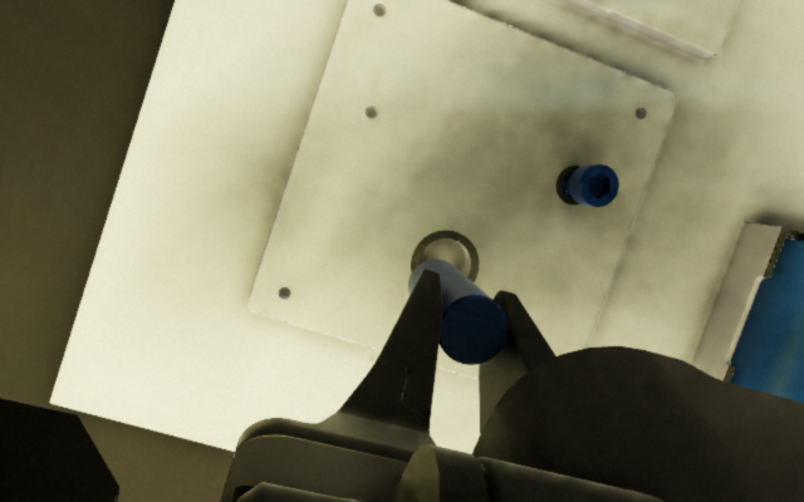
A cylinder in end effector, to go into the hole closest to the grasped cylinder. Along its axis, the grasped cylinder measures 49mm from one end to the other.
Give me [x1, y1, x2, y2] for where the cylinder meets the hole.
[340, 210, 510, 380]
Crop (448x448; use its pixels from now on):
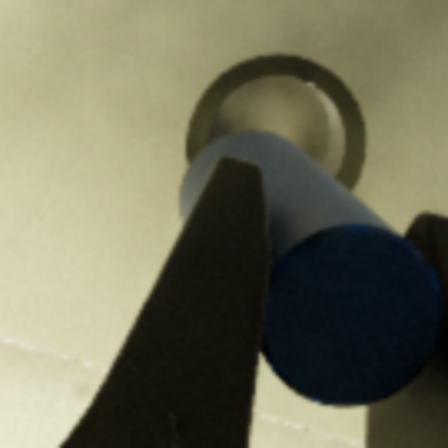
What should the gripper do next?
Move the cylinder 6.6 mm right and 3.7 mm up in the image. Then guide it straight in.
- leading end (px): (249, 200)
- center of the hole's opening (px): (277, 145)
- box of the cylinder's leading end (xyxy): [178, 129, 319, 269]
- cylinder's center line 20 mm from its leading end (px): (284, 240)
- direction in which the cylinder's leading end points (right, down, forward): [-0.13, -0.15, 0.98]
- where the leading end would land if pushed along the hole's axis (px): (223, 177)
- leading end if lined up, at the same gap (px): (307, 165)
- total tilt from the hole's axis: 2°
